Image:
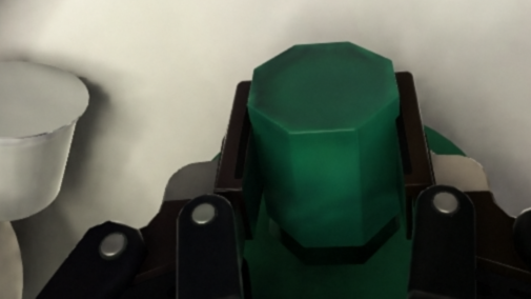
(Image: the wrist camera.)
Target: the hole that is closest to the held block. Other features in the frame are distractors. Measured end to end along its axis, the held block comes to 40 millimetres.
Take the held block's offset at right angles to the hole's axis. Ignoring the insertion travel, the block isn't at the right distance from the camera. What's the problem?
It's too close to the camera.
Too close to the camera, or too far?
Too close.
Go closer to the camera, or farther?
Farther.
